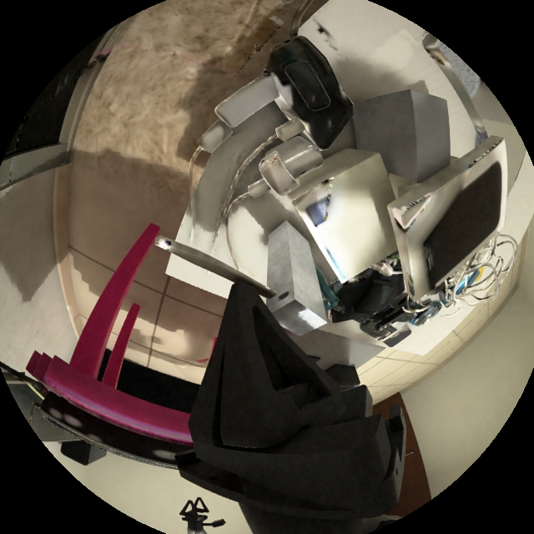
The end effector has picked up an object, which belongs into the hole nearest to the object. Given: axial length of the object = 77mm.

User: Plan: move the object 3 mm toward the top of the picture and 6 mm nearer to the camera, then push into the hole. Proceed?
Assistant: Not yet. Swing the object's rear end 8° toward the top of the picture and 5° further from the camera, pivoting on its leading end. Then make that move, and push it straight in.
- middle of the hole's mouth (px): [283, 296]
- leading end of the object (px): [273, 296]
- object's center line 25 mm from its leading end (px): [241, 280]
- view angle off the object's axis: 53°
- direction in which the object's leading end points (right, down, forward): [0.74, 0.42, 0.52]
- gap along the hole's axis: 2 mm
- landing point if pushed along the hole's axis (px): [276, 297]
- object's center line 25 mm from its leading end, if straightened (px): [243, 275]
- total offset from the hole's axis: 6 mm
